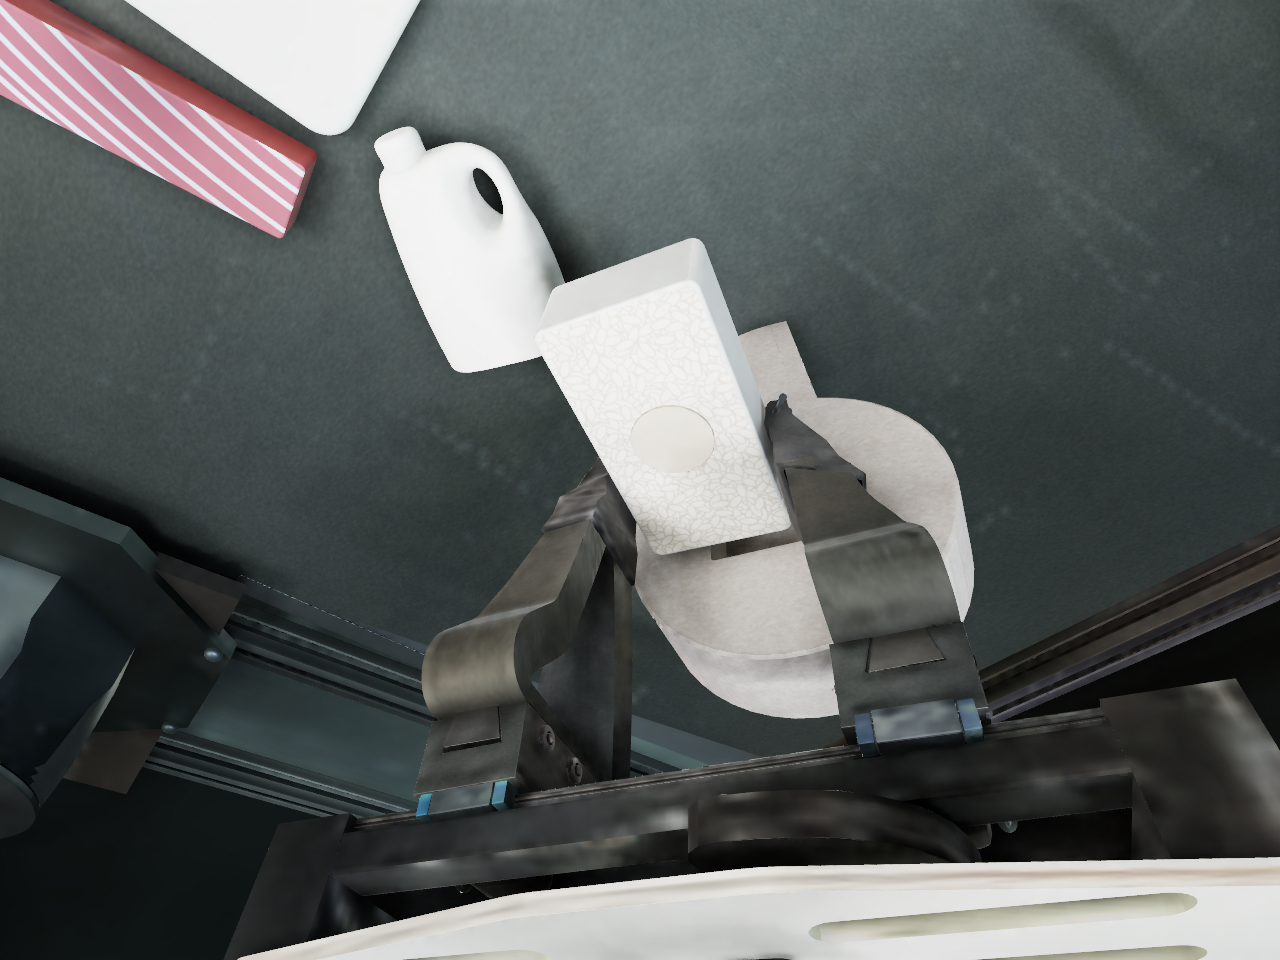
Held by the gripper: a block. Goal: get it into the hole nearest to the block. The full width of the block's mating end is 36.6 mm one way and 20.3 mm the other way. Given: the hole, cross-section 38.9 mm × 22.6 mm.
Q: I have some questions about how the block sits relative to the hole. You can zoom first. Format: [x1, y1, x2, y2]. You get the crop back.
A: [510, 160, 960, 610]
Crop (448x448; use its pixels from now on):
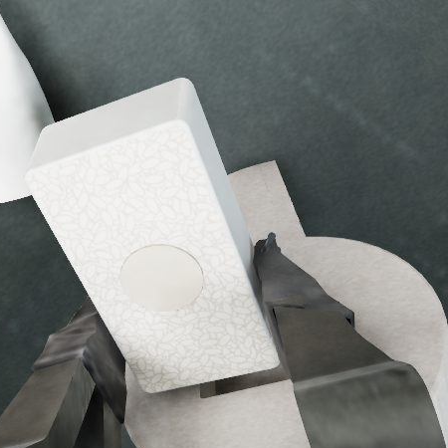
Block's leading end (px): [212, 354]
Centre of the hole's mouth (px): [270, 349]
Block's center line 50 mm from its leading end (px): [142, 199]
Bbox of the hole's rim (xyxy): [198, 300, 353, 399]
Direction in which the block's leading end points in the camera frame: [0.38, 0.72, 0.58]
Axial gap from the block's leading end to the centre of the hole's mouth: 3 mm
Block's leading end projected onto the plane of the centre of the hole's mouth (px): [216, 362]
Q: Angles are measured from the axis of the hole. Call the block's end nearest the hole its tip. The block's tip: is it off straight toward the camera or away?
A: Toward, by 5°.
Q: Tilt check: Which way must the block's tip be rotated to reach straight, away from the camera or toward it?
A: The tip must be rotated 5° away from the camera.
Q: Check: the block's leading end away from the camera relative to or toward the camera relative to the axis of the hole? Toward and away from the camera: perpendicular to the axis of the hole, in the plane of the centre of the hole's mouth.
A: Away
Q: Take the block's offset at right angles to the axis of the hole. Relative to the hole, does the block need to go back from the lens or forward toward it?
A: Forward toward the lens, 4 mm.
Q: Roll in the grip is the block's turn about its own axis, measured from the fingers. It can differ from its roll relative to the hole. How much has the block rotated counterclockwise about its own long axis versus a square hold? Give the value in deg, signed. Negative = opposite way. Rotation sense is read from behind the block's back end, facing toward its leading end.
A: -2
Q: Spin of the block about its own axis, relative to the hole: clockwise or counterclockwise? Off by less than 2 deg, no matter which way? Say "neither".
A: neither
